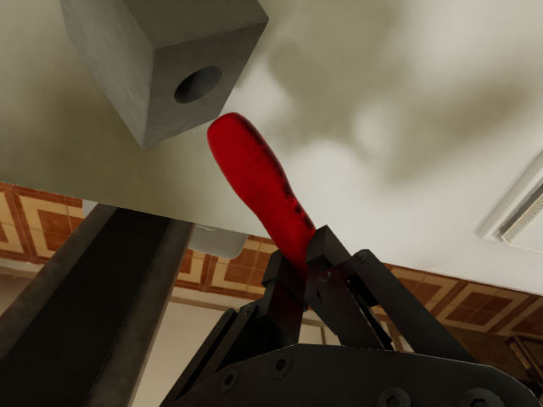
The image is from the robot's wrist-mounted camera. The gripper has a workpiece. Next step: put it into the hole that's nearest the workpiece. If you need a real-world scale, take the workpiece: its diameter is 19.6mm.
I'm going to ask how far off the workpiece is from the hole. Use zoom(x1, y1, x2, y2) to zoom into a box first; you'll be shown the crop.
zoom(50, 30, 370, 350)
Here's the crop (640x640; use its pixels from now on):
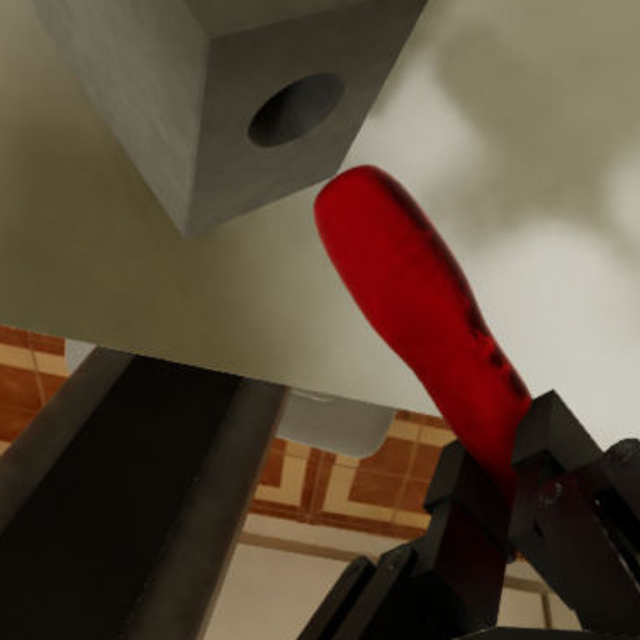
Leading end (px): [339, 178]
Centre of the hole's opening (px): [297, 111]
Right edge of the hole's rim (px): [344, 81]
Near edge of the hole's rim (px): [282, 88]
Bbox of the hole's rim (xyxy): [247, 72, 344, 146]
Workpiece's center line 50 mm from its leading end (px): [491, 410]
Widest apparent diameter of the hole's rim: 112 px
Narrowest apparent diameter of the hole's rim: 50 px
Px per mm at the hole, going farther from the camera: 2.4
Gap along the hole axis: 15.2 mm
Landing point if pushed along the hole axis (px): [292, 107]

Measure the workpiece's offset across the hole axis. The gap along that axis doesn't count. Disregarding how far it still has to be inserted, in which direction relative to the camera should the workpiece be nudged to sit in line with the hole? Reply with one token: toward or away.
away
